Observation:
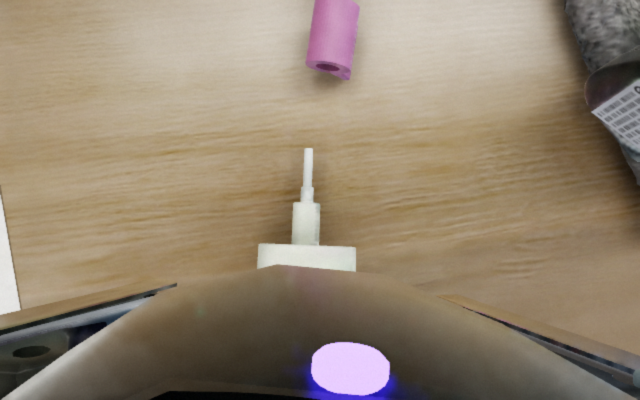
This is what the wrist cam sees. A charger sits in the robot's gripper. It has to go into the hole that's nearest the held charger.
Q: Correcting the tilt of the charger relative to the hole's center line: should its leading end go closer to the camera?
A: Yes
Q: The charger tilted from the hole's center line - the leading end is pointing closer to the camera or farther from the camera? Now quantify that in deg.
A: Farther, 15°
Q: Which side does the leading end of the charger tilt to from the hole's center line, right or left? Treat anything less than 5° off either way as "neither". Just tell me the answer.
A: Left
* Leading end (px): (308, 149)
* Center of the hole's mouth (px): (327, 67)
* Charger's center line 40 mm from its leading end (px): (304, 243)
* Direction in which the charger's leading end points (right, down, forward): [0.03, -0.98, 0.20]
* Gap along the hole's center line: 35.5 mm
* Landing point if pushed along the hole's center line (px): (321, 65)
